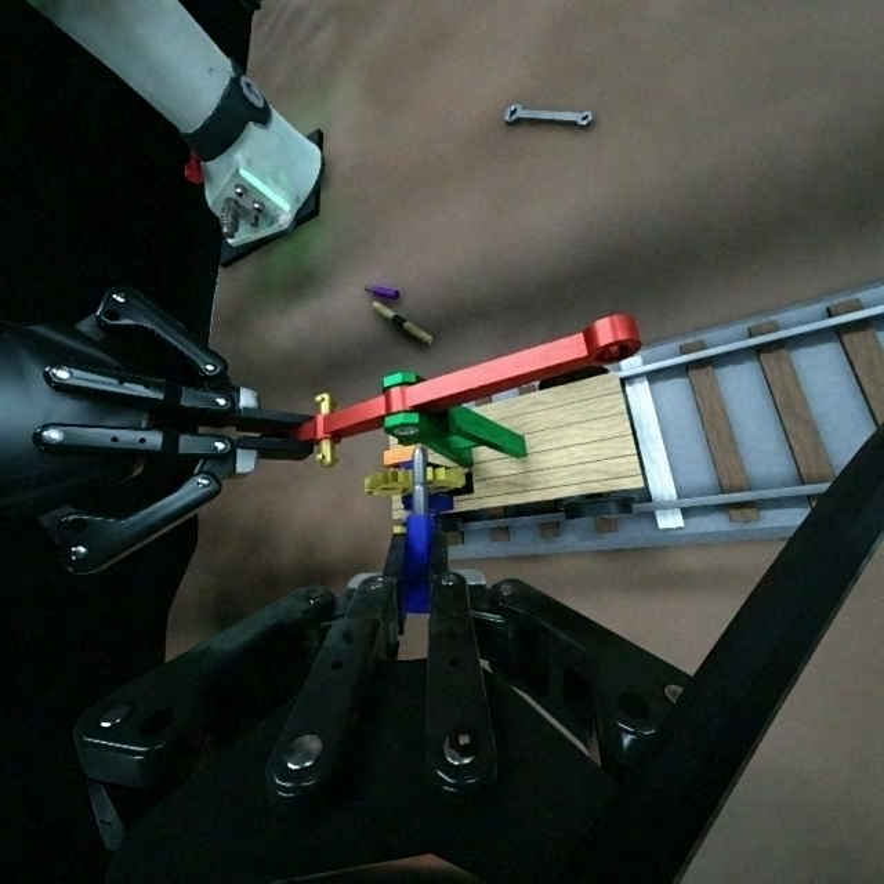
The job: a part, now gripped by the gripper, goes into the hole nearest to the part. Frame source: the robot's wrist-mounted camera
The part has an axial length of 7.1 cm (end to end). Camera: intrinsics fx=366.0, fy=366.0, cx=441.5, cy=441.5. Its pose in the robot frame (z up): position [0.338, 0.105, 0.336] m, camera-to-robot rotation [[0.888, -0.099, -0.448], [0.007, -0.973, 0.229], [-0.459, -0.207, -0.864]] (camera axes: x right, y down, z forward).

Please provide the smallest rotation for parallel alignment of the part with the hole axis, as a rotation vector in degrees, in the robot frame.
[1, 0, 3]
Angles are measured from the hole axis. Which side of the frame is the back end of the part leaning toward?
Left
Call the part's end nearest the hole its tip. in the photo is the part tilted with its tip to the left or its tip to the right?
right
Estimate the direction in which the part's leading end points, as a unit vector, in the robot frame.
[-0.05, 1.00, 0.00]
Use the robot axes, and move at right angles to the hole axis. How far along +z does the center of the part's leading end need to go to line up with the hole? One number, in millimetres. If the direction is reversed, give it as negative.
0.5
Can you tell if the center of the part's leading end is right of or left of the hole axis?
Right
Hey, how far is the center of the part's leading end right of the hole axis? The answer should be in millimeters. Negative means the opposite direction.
5.5
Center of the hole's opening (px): [406, 430]
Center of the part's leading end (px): [419, 448]
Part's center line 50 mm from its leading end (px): [421, 558]
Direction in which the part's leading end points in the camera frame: [-0.03, -0.97, 0.25]
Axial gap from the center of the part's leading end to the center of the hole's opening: 9.9 mm
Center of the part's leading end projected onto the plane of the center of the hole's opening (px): [417, 428]
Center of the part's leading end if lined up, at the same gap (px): [407, 450]
